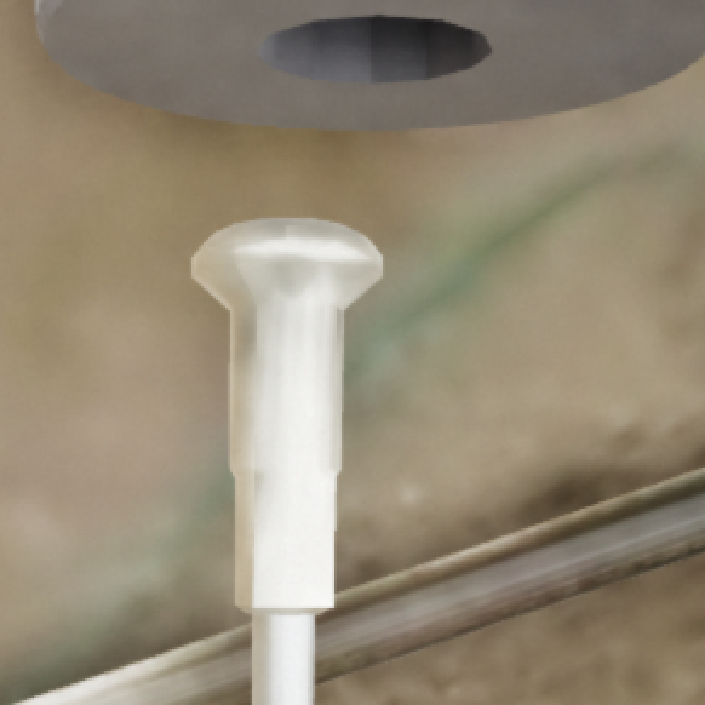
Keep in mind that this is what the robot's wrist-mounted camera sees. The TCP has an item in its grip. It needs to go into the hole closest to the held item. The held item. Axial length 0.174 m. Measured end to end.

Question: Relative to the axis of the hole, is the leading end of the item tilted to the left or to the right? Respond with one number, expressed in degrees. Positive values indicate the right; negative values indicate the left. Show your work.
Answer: Leading end at (287, 224)
20 mm back along its center line: (283, 641)
If it were straight, that would be at (279, 640)
The difference has a component of 3.7 px to the right
At about 19.9 px/mm, that's 3.7 / 19.9 = 0.2 mm
Its back end leans asin(0.2 / 20) = 1° that way, so its leading end points to the left
Final answer: -1
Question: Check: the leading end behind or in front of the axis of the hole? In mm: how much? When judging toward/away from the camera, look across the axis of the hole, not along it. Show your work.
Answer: Leading end at (287, 224), hole at (373, 52)
Gap along the axis ≈ 6.9 mm
Pushed straight in, it lands at (290, 71)
Its miss has a component of 19.1 px away from the viewer
Scale that way ≈ 6.1 px/mm
Offset = 19.1 / 6.1 = 3.1 mm
Final answer: Behind, 3.1 mm
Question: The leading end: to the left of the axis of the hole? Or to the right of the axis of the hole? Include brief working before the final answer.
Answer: Leading end at (287, 224), hole at (373, 52)
Gap along the axis ≈ 6.9 mm
Pushed straight in, it lands at (290, 71)
Its miss has a component of 83.0 px to the left
Scale that way ≈ 21.66 px/mm
Offset = 83.0 / 21.66 = 3.8 mm
Final answer: Left
